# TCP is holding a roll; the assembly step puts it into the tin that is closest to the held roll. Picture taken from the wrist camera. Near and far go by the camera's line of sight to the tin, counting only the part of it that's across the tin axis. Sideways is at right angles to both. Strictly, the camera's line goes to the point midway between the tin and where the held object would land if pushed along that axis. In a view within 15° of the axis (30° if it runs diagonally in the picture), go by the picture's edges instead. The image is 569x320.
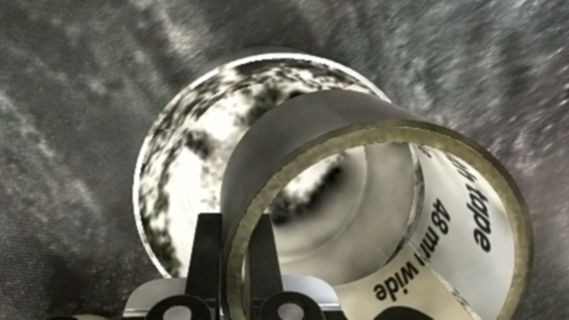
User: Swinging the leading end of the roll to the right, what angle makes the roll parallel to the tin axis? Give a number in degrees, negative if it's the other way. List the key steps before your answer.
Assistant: Leading end at (331, 199)
30 mm back along its center line: (357, 239)
If it were straight, that would be at (356, 240)
The difference has a component of 1.6 px to the right
At about 3.16 px/mm, that's 1.6 / 3.16 = 0.5 mm
Its back end leans asin(0.5 / 30) = 1° that way, so its leading end points to the left
Answer: +1
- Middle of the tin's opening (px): (281, 198)
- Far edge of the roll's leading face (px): (369, 286)
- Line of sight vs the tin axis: 26 deg
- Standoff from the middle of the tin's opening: 7.4 mm
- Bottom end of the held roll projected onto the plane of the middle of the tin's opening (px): (327, 191)
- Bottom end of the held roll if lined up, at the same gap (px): (283, 206)
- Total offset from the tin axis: 19.1 mm
